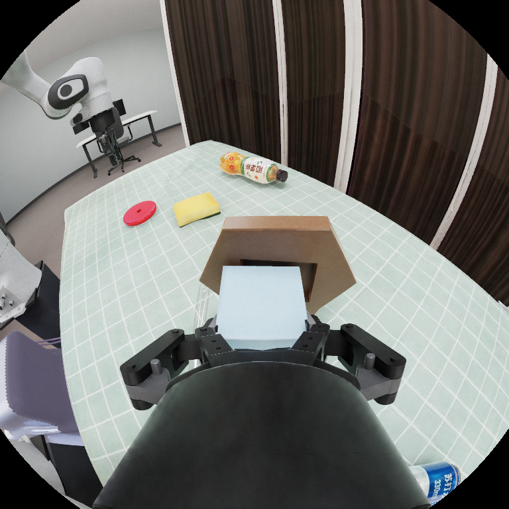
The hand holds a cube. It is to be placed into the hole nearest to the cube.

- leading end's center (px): [261, 288]
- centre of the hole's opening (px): [277, 283]
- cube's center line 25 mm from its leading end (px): [261, 310]
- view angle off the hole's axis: 55 degrees
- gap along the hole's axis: 4 mm
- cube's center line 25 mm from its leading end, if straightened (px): [259, 310]
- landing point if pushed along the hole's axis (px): [261, 285]
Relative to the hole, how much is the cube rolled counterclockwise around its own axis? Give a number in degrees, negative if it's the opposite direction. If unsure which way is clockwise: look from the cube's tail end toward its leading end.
-1
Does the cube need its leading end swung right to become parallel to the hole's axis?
yes
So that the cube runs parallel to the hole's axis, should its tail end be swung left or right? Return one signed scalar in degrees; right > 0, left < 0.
-5
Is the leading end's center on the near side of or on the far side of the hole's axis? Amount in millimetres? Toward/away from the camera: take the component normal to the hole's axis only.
4 mm to the far side
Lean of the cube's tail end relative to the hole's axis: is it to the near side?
yes
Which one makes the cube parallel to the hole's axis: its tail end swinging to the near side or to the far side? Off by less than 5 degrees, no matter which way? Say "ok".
ok
